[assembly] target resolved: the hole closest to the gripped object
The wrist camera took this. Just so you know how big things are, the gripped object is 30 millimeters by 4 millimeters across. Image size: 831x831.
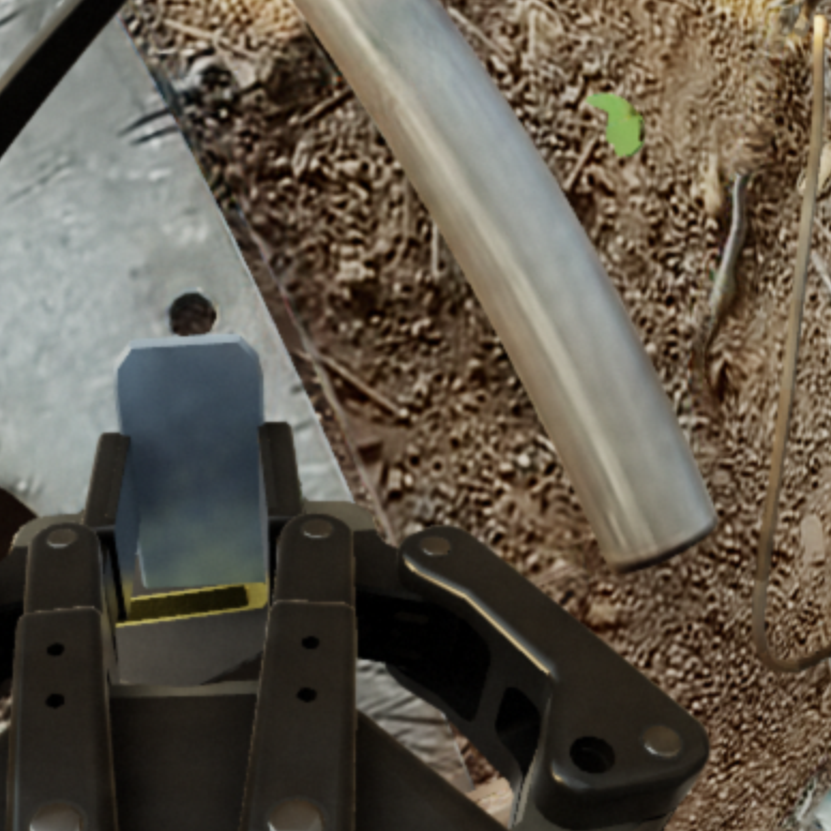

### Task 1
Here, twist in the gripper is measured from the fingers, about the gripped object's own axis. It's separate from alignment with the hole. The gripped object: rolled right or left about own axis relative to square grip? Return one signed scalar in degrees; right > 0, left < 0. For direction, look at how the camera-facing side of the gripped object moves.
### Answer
0
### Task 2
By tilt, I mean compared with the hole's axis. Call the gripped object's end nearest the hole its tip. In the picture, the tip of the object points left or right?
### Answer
left
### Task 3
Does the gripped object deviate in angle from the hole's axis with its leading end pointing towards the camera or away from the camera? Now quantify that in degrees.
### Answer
6° away
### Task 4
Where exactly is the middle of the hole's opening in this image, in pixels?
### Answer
(180, 604)
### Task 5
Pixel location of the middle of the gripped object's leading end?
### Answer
(205, 579)
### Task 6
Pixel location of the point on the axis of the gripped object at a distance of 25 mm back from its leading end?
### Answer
(198, 497)
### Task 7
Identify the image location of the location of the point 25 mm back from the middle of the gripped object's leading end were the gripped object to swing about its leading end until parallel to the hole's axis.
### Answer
(185, 492)
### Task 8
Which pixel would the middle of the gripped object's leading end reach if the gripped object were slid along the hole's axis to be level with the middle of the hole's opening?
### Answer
(209, 597)
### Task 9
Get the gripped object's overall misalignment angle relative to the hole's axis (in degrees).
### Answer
8
